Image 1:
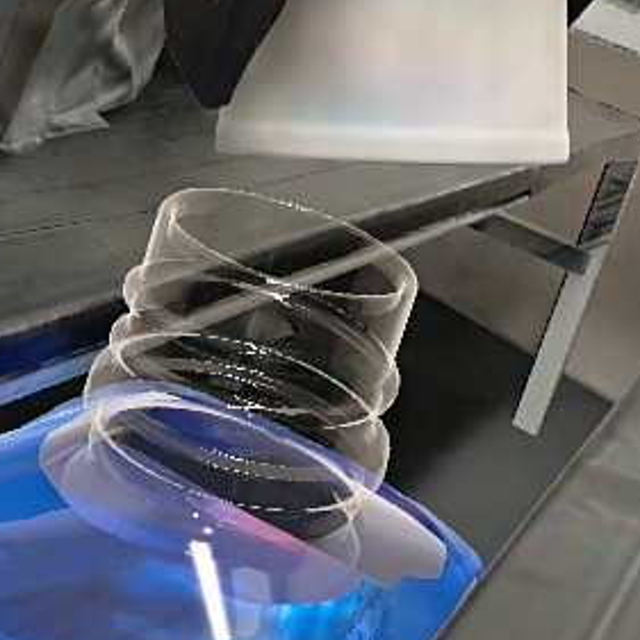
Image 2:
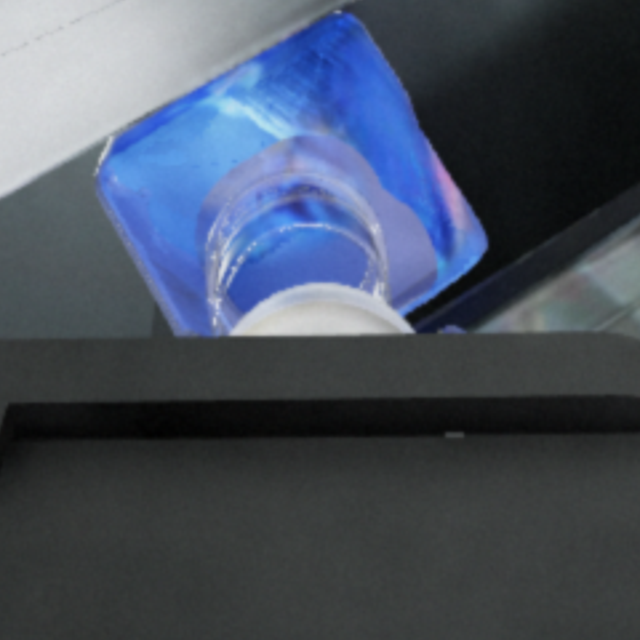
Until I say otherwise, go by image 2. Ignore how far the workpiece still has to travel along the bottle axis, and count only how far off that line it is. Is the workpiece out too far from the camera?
Yes
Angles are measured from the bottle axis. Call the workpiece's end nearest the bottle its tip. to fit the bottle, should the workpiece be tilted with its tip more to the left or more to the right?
left
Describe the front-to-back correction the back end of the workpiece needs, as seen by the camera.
Leaning away from the camera
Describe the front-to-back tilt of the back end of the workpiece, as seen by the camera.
Leaning toward the camera
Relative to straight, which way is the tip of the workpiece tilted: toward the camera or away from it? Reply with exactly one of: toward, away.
away
